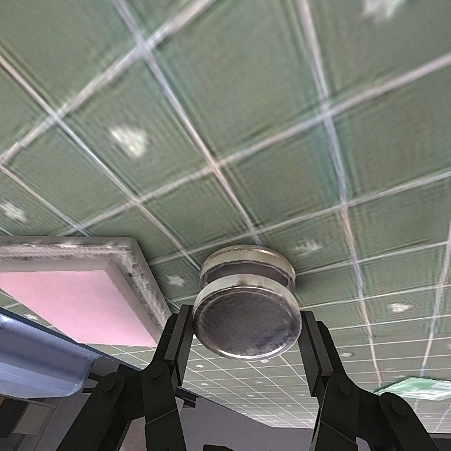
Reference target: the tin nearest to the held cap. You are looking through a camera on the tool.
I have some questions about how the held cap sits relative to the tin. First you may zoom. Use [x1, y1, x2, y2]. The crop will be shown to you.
[170, 210, 340, 380]
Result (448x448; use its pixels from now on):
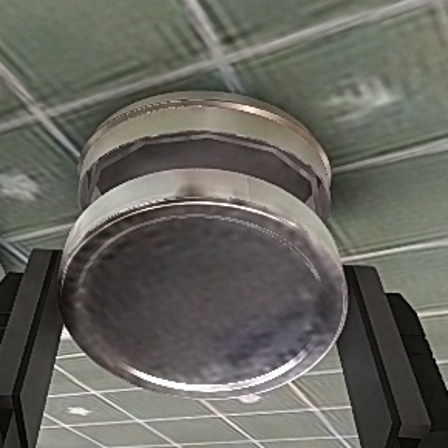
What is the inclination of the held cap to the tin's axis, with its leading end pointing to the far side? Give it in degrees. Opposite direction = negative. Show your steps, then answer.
If it were straight, the held cap would be seen about 65° from end-on
It's seen about 48° from end-on
Its tail end leans 65 - 48 = 17° to the near side, so its leading end points to the far side
Answer: 17
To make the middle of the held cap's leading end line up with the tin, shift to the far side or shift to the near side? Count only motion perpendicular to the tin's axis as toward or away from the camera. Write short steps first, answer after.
Leading end at (199, 278), tin at (201, 210)
Gap along the axis ≈ 15.3 mm
Pushed straight on, it lands at (199, 221)
Its miss has a component of 11.2 px to the far side
Scale that way ≈ 2.08 px/mm
Offset = 11.2 / 2.08 = 5.4 mm
Answer: near side
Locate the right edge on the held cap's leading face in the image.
(340, 283)
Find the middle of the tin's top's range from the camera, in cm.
15.4 cm
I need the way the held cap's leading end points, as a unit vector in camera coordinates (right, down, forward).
[0.07, -0.44, 0.90]
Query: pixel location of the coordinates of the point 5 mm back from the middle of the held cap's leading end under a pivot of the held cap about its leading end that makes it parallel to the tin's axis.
(198, 299)
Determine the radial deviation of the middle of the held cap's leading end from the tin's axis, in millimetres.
5.4
